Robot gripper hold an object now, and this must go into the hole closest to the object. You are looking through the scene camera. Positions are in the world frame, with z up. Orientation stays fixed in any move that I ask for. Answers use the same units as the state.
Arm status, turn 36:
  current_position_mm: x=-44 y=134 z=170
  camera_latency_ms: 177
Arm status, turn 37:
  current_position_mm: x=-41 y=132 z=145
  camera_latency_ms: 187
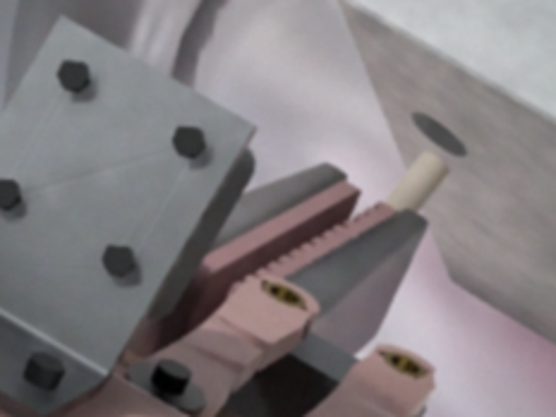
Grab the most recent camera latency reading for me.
187 ms

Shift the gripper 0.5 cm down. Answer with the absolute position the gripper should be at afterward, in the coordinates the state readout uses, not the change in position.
x=-41 y=132 z=140
